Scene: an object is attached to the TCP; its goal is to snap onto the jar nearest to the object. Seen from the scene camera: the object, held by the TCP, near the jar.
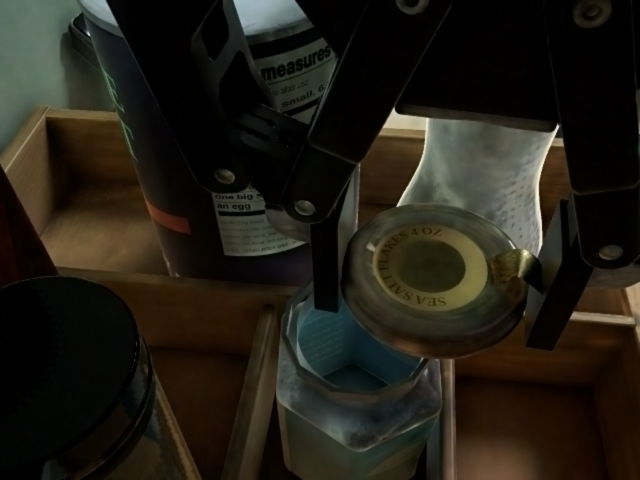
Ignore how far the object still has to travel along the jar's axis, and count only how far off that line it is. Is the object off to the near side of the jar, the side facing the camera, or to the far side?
far
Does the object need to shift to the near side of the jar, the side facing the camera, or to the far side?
near
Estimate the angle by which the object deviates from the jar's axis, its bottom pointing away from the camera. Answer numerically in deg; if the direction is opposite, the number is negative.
-1
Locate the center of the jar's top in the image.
[359, 324]
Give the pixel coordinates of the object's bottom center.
[431, 280]
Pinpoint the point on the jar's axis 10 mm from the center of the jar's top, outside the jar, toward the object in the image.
[360, 303]
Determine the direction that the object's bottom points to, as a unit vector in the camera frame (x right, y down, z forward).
[0.02, 0.68, 0.73]
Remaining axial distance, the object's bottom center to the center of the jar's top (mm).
11.7 mm
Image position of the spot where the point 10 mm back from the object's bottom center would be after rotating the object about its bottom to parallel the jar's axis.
[436, 257]
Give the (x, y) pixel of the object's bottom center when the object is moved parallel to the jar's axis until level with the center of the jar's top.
[427, 306]
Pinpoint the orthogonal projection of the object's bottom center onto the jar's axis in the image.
[361, 299]
